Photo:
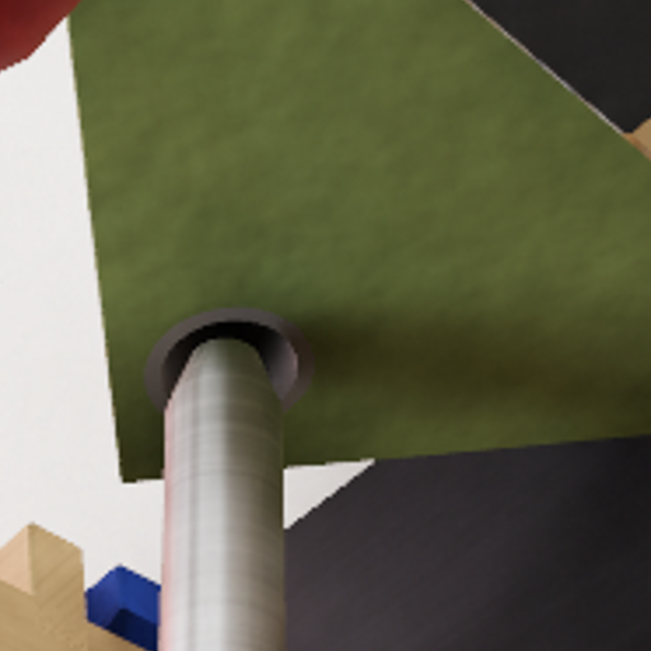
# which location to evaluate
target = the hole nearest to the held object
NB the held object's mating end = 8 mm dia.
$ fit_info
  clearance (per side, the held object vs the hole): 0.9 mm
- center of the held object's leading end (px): (224, 360)
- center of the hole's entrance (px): (229, 372)
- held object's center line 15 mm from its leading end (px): (223, 533)
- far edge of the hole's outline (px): (234, 420)
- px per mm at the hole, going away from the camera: 10.2
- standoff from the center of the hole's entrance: 2.7 mm
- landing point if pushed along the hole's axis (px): (221, 333)
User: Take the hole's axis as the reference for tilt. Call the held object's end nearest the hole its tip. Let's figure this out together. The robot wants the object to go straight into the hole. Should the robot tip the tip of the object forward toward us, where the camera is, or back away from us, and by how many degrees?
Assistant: Back away from us, 3 degrees.
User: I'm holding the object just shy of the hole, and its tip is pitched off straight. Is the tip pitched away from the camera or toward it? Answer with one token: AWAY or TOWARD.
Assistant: TOWARD
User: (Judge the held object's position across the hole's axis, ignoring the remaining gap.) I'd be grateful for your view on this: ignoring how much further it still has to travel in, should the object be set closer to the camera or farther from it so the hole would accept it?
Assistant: farther
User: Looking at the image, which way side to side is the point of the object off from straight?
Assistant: Right
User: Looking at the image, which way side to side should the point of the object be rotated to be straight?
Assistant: Left
